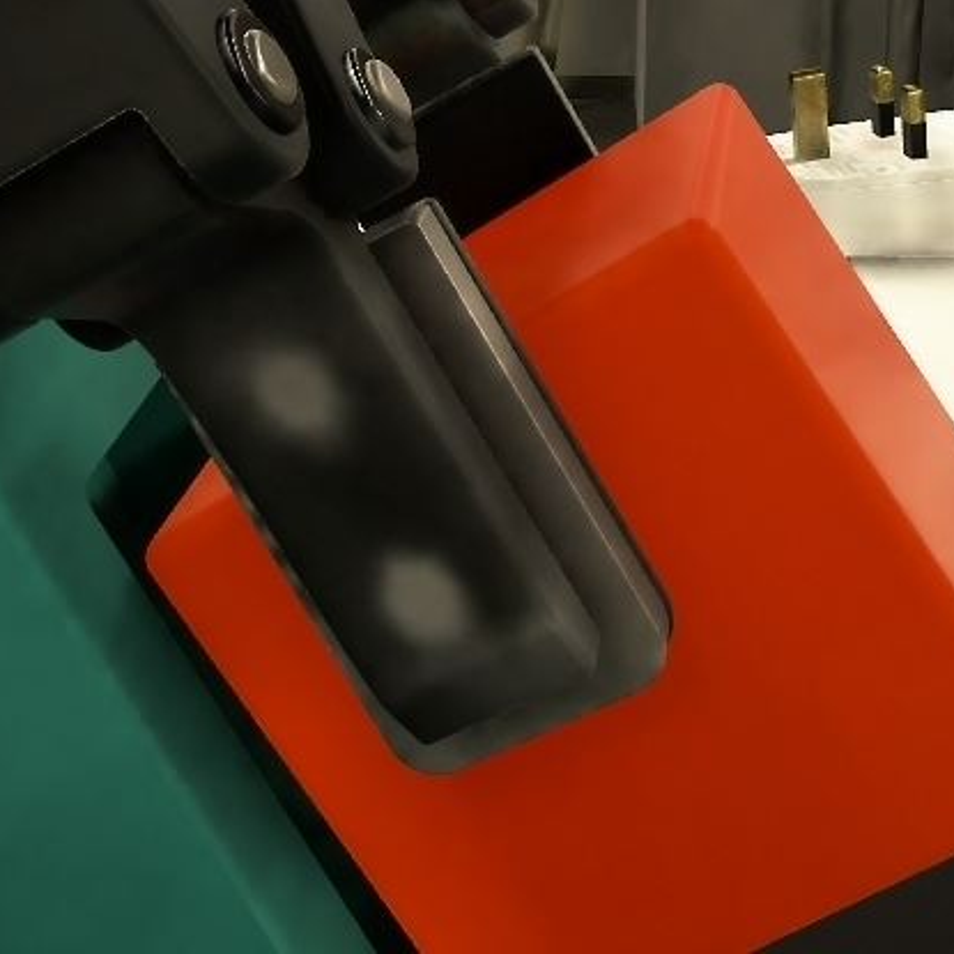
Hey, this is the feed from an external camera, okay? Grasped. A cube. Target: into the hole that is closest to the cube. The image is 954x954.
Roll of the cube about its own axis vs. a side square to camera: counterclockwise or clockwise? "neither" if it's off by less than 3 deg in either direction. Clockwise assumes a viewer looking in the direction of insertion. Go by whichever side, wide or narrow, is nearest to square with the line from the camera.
counterclockwise
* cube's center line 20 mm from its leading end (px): (571, 567)
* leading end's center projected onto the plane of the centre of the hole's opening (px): (356, 685)
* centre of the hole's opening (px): (317, 618)
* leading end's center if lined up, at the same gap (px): (338, 608)
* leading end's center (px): (378, 675)

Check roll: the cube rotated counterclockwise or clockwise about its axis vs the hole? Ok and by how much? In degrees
2 deg clockwise

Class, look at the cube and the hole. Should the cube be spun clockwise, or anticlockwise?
anticlockwise

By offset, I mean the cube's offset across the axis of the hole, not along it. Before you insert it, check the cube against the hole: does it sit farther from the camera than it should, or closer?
Farther

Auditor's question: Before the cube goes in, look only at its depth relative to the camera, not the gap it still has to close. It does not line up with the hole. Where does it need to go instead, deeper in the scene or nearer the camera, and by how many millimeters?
Nearer the camera, 1.8 mm

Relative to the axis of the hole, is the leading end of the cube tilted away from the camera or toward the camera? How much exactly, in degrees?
2 deg away
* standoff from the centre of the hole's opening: 2.2 mm
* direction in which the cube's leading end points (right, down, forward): [-0.80, 0.51, 0.31]
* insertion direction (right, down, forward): [-0.84, 0.46, 0.28]

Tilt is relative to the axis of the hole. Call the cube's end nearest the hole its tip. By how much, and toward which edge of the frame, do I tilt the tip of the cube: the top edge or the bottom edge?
3° toward the top edge

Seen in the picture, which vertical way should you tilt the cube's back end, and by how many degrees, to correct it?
Down, 3°
